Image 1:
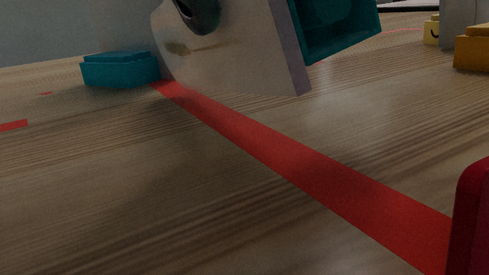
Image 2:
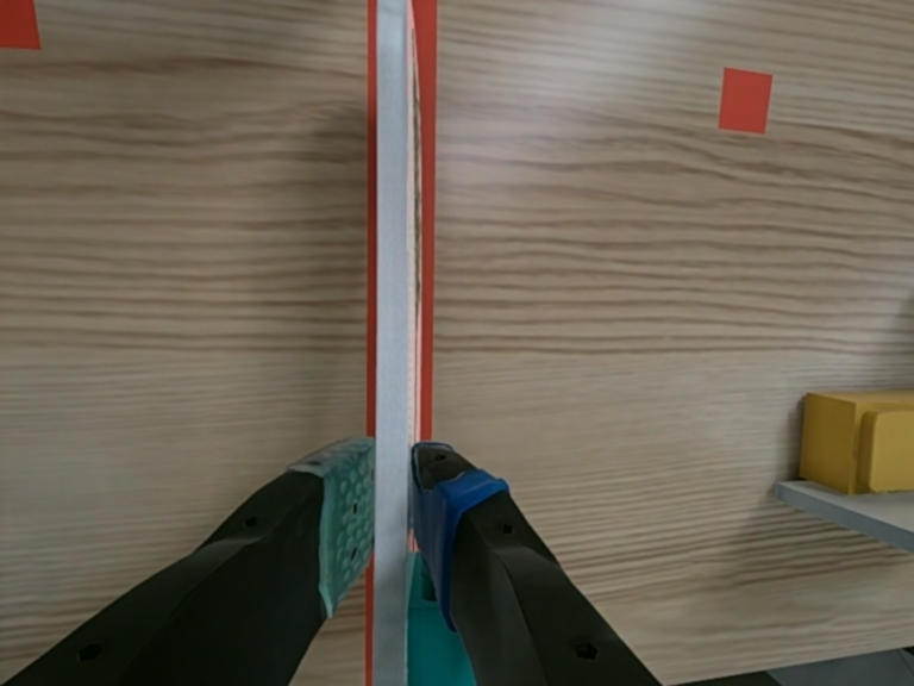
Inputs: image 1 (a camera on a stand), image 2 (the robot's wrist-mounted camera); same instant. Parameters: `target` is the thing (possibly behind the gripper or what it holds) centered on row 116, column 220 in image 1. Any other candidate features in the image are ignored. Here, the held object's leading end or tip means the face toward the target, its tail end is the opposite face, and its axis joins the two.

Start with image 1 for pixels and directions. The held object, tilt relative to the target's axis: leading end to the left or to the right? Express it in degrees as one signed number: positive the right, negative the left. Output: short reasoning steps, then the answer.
Leading end at [219, 90]
20 mm back along its center line: [204, 51]
If it were straight, that would be at [213, 49]
The difference has a component of 9.3 px to the left
At about 2.11 px/mm, that's 9.3 / 2.11 = 4.4 mm
Its tail end leans asin(4.4 / 20) = 13° that way, so its leading end points to the right
Answer: 13
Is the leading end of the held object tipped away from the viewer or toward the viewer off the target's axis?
Toward
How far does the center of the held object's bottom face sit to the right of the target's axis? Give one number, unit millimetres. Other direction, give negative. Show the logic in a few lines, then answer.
Leading end at [219, 90], target at [220, 116]
Gap along the axis ≈ 13.4 mm
Pushed straight on, it lands at [222, 116]
Its miss has a component of 1.8 px to the right
Scale that way ≈ 1.97 px/mm
Offset = 1.8 / 1.97 = 0.9 mm
Answer: 0.9
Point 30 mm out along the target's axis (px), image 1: [212, 57]
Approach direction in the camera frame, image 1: [0.11, 0.92, 0.37]
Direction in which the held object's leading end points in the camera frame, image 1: [0.33, 0.89, 0.32]
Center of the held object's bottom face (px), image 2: [409, 333]
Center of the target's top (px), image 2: [400, 331]
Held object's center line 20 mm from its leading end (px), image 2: [405, 327]
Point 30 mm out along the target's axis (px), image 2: [414, 339]
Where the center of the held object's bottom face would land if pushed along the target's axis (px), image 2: [404, 330]
